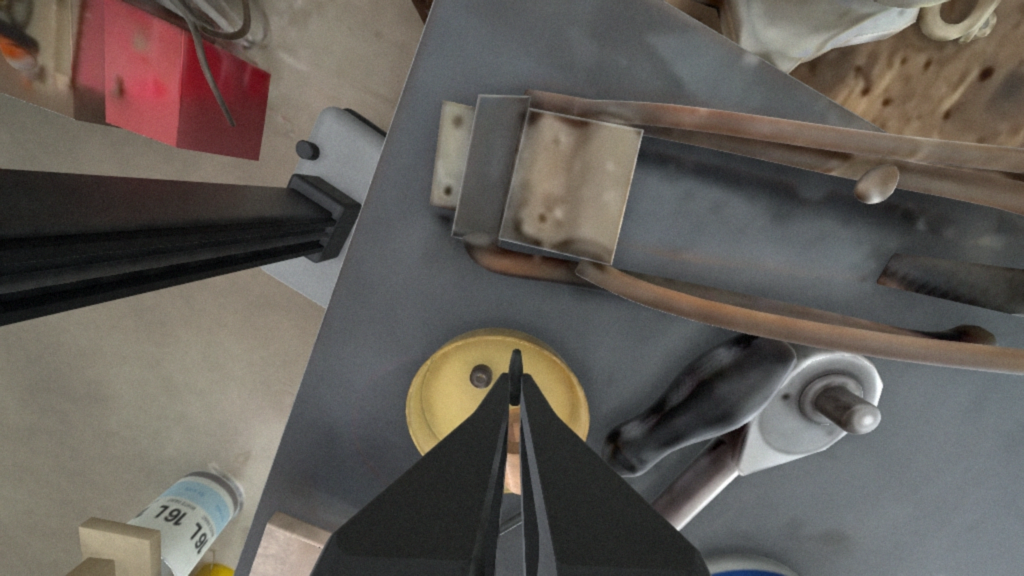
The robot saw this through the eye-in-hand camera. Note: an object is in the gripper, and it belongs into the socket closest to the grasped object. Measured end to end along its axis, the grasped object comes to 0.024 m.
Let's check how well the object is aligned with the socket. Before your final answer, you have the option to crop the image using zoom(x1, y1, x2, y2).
zoom(440, 350, 570, 480)
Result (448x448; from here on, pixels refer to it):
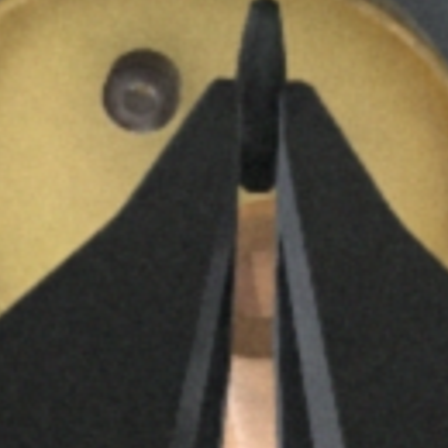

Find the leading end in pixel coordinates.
[257, 178]

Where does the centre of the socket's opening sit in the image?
[264, 282]

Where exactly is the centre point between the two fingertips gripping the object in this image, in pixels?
[259, 125]

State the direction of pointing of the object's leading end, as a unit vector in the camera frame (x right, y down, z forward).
[-0.02, 0.89, 0.46]

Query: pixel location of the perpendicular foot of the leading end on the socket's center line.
[250, 201]

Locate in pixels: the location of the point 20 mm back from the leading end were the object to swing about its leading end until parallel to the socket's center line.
[233, 37]

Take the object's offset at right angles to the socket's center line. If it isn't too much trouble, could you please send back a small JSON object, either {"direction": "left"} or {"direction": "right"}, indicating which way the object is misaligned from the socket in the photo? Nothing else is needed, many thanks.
{"direction": "right"}

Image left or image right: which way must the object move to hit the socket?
Image left

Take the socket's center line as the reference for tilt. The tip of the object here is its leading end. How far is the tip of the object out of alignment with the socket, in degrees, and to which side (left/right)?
8 degrees, left

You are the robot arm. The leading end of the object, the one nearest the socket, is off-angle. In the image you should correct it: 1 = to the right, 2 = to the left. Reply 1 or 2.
1

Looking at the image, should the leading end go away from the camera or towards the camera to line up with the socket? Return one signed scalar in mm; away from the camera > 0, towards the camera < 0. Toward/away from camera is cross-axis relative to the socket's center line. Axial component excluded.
-3
